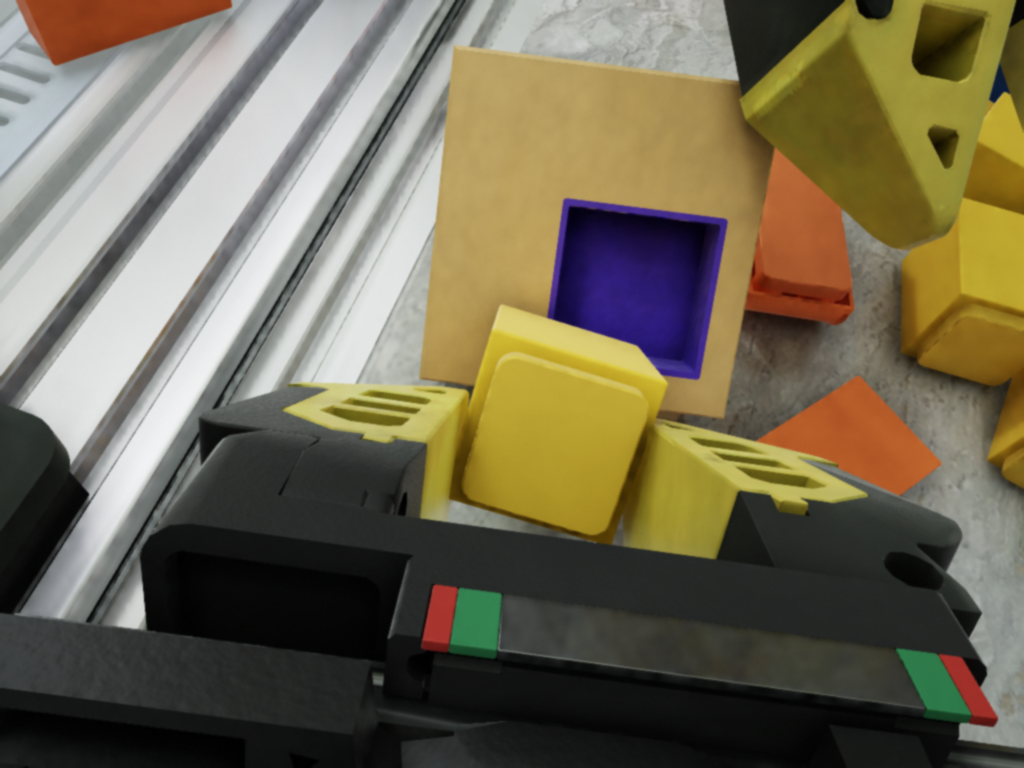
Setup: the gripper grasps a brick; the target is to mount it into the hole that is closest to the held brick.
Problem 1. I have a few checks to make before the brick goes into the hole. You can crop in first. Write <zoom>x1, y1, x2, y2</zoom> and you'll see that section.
<zoom>320, 90, 830, 600</zoom>
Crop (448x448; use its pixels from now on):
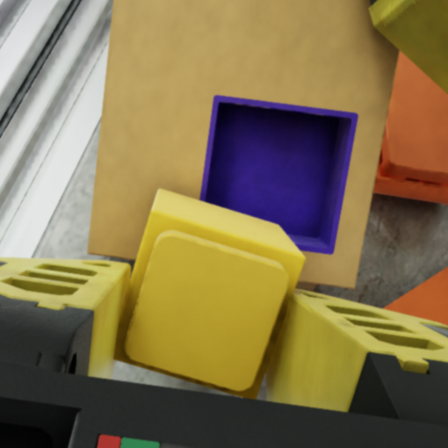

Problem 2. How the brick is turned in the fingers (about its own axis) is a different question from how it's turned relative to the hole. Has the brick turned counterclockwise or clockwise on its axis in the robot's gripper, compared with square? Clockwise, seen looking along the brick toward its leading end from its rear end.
clockwise

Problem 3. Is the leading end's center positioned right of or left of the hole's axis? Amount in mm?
left, 18.3 mm

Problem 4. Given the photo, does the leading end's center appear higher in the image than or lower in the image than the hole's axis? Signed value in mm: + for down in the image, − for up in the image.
+22.4

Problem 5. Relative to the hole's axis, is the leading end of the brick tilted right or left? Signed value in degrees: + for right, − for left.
-1

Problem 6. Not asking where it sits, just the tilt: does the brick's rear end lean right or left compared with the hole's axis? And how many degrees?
right, 1 degree

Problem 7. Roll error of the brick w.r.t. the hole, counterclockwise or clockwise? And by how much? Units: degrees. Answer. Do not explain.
clockwise, 10 degrees

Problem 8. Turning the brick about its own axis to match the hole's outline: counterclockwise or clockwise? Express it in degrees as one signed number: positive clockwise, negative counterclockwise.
-10
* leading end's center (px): (200, 266)
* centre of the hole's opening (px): (274, 176)
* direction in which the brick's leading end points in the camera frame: [0.02, -0.21, 0.98]
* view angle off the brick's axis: 13 degrees
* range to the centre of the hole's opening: 17.7 cm

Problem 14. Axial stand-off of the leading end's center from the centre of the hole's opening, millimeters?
Unclear when looking along the axis: roughly 0 to 9 mm. A side view would settle it.
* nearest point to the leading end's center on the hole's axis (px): (276, 177)
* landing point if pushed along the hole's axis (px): (200, 263)
